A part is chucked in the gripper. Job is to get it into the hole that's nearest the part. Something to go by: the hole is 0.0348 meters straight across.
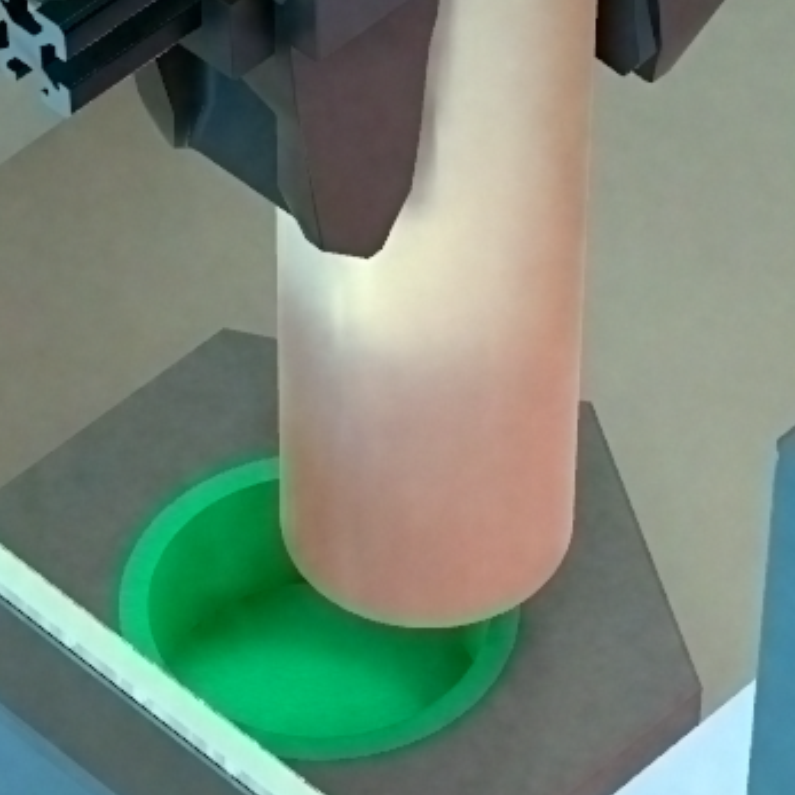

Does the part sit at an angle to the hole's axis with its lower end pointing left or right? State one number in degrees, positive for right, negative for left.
+0.1
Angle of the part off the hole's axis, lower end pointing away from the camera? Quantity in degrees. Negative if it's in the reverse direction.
+0.2
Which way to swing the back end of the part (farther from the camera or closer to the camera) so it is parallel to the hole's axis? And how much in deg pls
0.2 degrees farther
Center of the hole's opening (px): [319, 603]
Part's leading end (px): [426, 516]
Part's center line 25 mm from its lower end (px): [429, 346]
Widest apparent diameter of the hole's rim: 343 px
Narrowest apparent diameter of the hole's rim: 261 px
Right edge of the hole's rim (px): [490, 604]
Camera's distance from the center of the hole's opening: 60.6 cm
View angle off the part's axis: 40.9 degrees
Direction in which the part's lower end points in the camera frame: [0.00, 0.62, 0.78]
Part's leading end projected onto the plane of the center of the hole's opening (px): [425, 603]
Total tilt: 0.2 degrees
